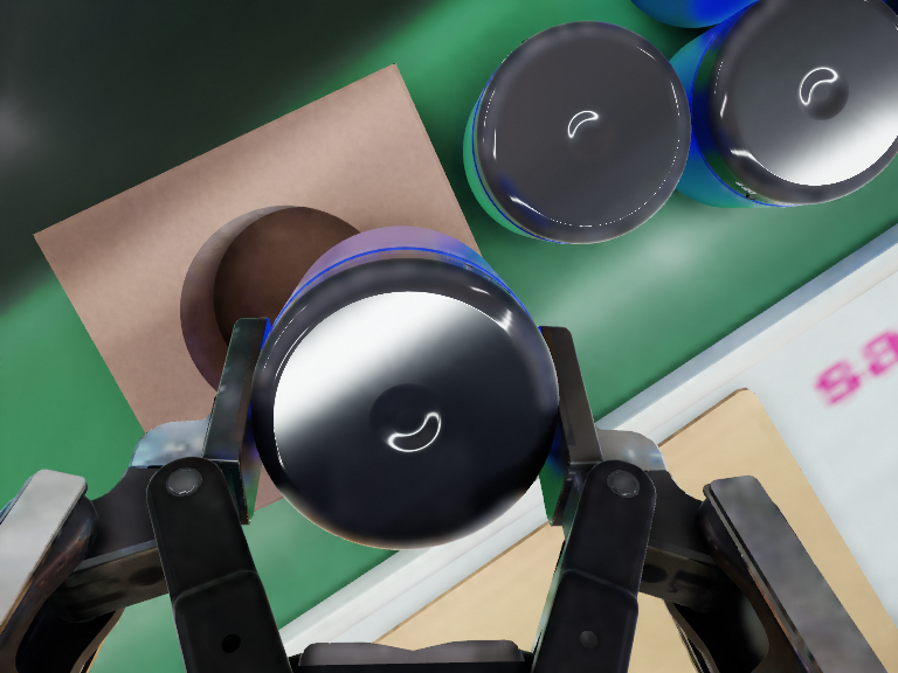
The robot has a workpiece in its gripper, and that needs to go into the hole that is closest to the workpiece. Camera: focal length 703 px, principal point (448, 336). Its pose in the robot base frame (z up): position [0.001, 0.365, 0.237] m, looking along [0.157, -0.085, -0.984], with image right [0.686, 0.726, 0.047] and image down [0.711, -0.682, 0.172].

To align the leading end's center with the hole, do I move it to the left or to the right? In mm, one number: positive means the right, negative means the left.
-30.7
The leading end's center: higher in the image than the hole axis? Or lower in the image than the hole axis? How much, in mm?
4.5 mm lower
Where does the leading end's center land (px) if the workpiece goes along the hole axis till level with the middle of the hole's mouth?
(403, 331)
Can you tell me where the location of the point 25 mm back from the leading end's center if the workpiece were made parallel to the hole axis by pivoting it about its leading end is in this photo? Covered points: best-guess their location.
(400, 362)
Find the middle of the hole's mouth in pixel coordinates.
(291, 316)
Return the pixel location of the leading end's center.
(402, 341)
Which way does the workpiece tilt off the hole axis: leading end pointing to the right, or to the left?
left
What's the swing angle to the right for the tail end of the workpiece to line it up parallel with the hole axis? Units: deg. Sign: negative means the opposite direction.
-2
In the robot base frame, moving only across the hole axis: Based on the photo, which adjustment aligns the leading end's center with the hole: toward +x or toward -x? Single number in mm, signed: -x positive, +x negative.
24.3
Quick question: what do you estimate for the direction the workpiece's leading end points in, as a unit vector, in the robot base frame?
[-0.09, 0.04, -1.00]
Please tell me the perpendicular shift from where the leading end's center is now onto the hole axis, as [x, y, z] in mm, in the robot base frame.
[-24.3, -19.2, 0.0]
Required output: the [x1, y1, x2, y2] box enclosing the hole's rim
[180, 206, 400, 421]
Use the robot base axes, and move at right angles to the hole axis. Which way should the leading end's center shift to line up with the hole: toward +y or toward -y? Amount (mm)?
19.2 mm -y
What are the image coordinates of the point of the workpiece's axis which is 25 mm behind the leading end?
(404, 372)
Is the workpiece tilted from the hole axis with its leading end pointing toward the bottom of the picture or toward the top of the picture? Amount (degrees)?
5 deg up
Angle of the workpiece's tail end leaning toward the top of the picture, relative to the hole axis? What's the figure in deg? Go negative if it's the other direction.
-5
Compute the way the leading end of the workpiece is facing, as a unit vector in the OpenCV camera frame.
[-0.08, -0.26, 0.96]
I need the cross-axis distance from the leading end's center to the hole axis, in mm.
31.0
